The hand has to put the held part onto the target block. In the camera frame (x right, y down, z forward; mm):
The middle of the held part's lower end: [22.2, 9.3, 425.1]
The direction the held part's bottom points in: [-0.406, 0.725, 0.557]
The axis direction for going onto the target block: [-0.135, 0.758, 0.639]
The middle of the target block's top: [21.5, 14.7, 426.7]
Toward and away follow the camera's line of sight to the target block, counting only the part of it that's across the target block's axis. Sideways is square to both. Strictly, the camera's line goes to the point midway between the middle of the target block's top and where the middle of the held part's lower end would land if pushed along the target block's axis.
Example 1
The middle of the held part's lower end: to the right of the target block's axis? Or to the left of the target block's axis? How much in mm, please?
Left, 0.4 mm
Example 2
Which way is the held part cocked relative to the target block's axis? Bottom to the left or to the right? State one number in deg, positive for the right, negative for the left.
-15
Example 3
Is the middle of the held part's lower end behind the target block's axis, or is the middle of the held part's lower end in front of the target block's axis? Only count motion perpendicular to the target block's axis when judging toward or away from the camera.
Behind
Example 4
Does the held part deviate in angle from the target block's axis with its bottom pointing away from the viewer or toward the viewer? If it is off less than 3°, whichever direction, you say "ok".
Toward
